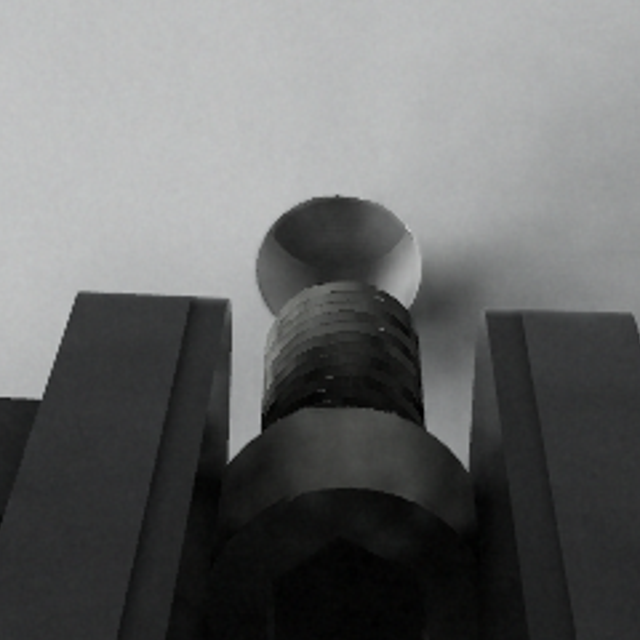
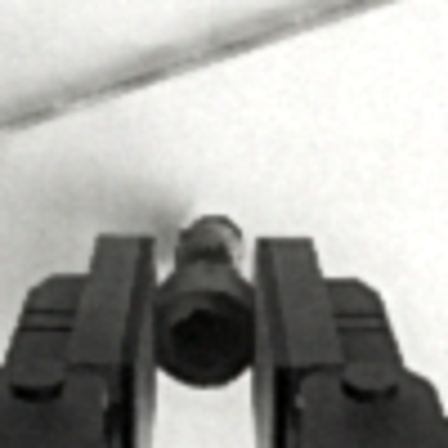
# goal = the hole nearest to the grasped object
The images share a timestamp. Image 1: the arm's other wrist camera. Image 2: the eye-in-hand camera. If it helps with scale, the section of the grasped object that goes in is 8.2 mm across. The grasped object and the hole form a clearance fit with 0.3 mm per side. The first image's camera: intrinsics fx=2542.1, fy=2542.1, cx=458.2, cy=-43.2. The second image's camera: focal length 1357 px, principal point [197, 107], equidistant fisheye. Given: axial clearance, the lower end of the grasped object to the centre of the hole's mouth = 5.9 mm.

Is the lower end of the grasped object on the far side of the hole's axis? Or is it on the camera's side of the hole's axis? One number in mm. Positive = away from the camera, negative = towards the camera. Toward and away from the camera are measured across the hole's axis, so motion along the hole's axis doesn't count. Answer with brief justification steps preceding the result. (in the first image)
The first image: leading end at [342, 345], hole at [338, 271]
The second image: leading end at [208, 248], hole at [211, 245]
Let g be the gap along the axis, d the offset away from the first image's camera, and s the offset to the right in the first image
s ≈ 0.2 mm
In the first image it looks 4.0 mm out along the axis: 0.43 g + 0.9 d = 4.0
In the second image it looks 0.4 mm out along the axis: 0.32 g - 0.95 d + 0.08 s = 0.4
Solving: g = 6.0 mm, d = 1.6 mm
Answer: +1.6
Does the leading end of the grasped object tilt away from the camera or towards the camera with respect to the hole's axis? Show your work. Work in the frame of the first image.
Leading end at [342, 345]
20 mm back along its center line: [344, 527]
If it were straight, that would be at [343, 547]
The difference has a component of 19.1 px towards the camera
At about 19.06 px/mm, that's 19.1 / 19.06 = 1.0 mm
Its tail end leans asin(1.0 / 20) = 3° that way, so its leading end points away from the camera
Answer: away
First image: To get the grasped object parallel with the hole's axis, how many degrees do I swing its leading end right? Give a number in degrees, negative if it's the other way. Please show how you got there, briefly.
Leading end at [342, 345]
20 mm back along its center line: [344, 527]
If it were straight, that would be at [343, 547]
The difference has a component of 0.5 px right
At about 21.8 px/mm, that's 0.5 / 21.8 = 0.0 mm
Its tail end leans asin(0.0 / 20) = 0° that way
Answer: 0
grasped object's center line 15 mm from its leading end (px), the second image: [206, 293]
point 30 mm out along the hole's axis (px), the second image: [206, 328]
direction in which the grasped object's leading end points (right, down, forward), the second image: [0.03, -0.27, 0.96]
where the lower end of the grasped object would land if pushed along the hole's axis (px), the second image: [209, 234]
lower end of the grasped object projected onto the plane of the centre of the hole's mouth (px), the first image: [342, 297]
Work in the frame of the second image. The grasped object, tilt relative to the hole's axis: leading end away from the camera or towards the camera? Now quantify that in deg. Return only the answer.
3° towards
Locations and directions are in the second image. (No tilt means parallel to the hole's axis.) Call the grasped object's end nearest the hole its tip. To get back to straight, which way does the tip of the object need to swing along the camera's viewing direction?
Away from the camera
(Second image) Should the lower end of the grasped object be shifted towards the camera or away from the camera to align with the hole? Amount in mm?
1.6 mm away
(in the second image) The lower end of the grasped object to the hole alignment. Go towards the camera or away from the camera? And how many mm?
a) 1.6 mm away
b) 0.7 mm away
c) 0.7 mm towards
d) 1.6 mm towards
a
